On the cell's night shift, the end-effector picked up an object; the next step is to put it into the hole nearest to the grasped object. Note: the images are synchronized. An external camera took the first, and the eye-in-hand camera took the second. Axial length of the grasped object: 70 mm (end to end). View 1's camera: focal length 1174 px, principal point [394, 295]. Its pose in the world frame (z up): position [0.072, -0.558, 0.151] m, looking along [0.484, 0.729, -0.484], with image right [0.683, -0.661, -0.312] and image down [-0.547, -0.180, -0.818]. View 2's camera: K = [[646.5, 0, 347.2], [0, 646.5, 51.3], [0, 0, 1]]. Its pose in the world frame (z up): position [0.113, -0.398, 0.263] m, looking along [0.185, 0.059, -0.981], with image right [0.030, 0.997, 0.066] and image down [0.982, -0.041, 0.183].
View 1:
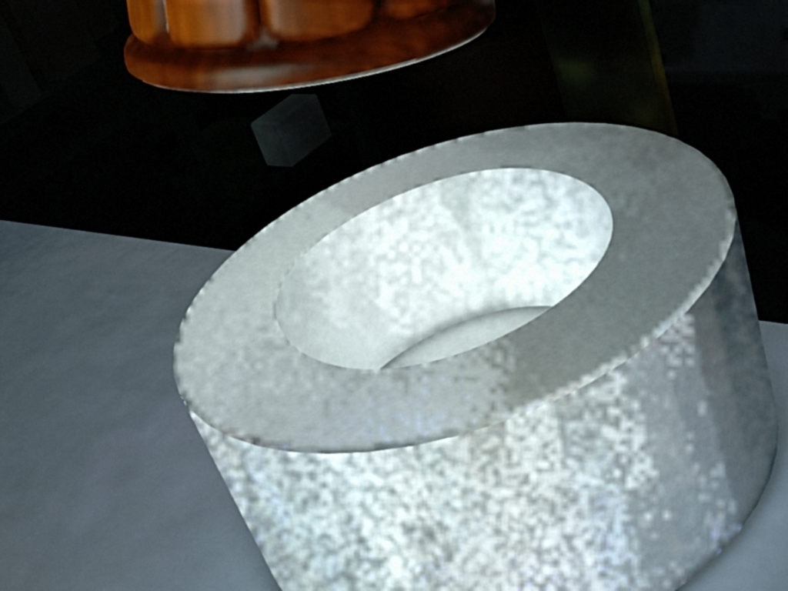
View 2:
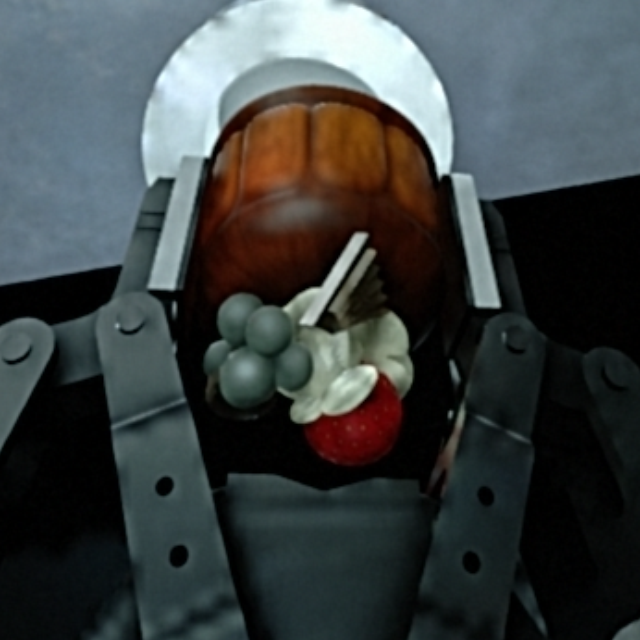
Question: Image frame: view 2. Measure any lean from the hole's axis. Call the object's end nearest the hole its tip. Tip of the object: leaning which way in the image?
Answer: Right

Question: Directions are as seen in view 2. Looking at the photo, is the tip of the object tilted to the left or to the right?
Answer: To the right.

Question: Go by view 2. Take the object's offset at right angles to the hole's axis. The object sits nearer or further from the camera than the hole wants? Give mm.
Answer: Nearer, 5.5 mm.

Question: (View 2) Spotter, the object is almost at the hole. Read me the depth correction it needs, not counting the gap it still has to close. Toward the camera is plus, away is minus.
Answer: -5.5 mm

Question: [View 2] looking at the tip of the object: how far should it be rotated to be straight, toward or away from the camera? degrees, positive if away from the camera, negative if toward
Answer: +12°

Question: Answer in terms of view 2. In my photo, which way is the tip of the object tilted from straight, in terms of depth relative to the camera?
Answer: Toward the camera

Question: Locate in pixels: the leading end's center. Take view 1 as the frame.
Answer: [312, 42]

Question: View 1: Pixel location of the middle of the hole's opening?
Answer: [439, 258]

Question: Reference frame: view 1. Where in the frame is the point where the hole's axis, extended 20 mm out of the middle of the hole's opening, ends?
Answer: [407, 164]

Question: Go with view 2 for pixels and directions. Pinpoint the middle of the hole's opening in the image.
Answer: [299, 149]

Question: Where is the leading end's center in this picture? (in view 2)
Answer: [321, 185]

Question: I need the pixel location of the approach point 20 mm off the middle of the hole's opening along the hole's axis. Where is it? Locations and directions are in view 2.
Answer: [299, 170]

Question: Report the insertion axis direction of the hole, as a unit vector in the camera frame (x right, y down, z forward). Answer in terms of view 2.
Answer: [-0.07, -0.18, 0.98]

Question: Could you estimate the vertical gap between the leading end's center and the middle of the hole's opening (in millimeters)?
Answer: 45.9

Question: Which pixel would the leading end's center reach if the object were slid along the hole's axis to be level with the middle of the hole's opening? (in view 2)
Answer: [318, 134]

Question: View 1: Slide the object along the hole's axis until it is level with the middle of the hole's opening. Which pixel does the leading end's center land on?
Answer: [396, 267]
